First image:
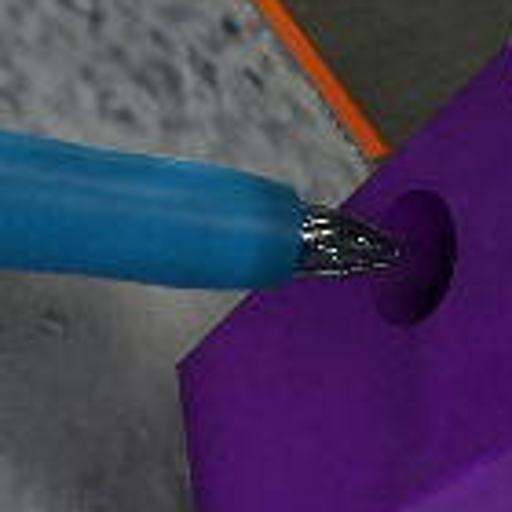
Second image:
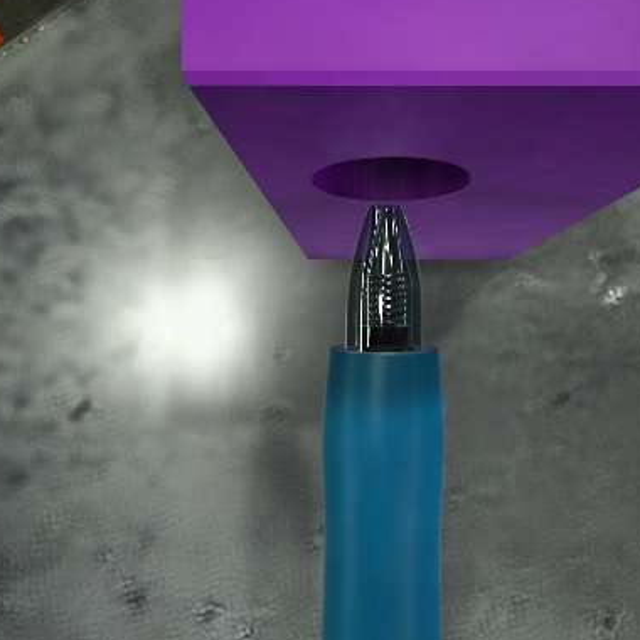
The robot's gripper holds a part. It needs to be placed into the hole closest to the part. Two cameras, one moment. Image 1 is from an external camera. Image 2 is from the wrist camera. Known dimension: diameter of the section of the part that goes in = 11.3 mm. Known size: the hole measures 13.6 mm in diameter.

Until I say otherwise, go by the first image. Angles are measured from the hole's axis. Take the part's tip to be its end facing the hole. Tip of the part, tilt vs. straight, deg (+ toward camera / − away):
4°

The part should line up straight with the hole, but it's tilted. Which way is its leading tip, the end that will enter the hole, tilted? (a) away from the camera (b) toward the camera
b

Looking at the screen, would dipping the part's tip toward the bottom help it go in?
Yes

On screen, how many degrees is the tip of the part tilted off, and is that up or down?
3°, up
